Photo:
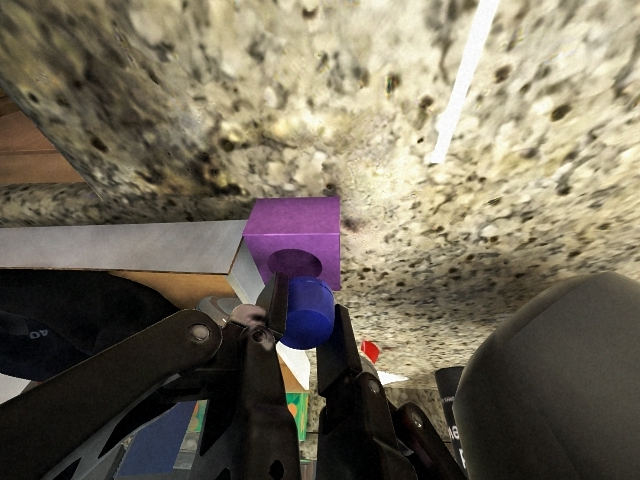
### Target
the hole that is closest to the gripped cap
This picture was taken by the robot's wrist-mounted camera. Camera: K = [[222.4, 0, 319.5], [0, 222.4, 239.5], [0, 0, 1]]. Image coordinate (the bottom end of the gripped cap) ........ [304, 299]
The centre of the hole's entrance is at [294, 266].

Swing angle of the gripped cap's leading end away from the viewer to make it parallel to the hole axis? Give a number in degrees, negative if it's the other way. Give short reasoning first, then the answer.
If it were straight, the gripped cap would be seen about 61° from end-on
It's seen about 40° from end-on
Its tail end leans 61 - 40 = 21° toward the viewer, so its leading end points away from the viewer
So: -21
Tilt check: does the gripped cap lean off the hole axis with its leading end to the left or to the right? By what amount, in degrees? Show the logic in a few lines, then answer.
Leading end at [304, 299]
20 mm back along its center line: [303, 328]
If it were straight, that would be at [299, 336]
The difference has a component of 2.5 px to the right
At about 2.15 px/mm, that's 2.5 / 2.15 = 1.2 mm
Its tail end leans asin(1.2 / 20) = 3° that way, so its leading end points to the left
So: 3 degrees left
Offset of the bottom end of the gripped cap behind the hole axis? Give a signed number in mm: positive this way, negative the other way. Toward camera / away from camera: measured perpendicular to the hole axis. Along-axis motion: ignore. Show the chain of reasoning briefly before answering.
Leading end at [304, 299], hole at [294, 266]
Gap along the axis ≈ 19.6 mm
Pushed straight in, it lands at [307, 269]
Its miss has a component of 0.9 px away from the viewer
Scale that way ≈ 1.01 px/mm
Offset = 0.9 / 1.01 = 0.9 mm
So: 0.9
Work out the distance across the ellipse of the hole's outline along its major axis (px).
56
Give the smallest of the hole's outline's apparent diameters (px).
33
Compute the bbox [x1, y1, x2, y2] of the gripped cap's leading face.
[274, 274, 333, 320]
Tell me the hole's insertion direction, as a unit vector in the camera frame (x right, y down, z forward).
[0.06, -0.72, 0.70]
